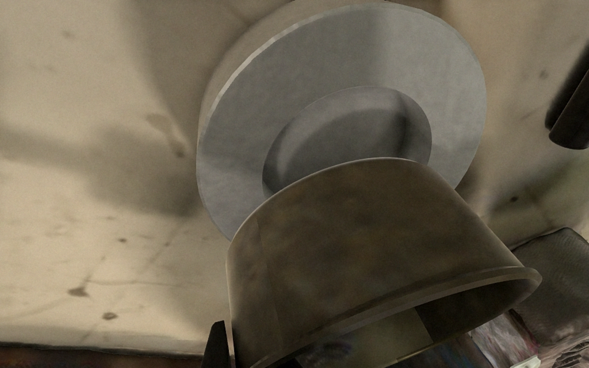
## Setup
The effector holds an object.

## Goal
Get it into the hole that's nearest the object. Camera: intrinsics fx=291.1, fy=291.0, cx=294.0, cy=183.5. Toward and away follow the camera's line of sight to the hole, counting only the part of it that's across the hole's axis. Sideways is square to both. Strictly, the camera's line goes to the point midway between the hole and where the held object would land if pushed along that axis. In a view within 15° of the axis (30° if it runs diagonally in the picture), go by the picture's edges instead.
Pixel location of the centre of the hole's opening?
(349, 173)
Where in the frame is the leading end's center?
(336, 235)
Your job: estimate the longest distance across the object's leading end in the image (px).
222 px
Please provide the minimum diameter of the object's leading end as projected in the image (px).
108 px
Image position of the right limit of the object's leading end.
(437, 186)
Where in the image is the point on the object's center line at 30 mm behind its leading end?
(373, 319)
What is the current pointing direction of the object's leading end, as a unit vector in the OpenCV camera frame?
[-0.27, -0.72, 0.64]
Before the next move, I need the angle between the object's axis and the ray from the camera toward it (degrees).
63 degrees
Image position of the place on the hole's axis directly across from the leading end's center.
(384, 226)
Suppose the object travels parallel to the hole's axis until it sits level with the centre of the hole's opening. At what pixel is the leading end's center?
(310, 179)
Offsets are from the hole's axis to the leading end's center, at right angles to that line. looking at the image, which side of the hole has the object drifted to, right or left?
left
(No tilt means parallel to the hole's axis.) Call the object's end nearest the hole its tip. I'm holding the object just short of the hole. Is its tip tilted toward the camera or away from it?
Toward the camera.
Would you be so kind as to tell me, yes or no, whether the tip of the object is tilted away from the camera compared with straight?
No
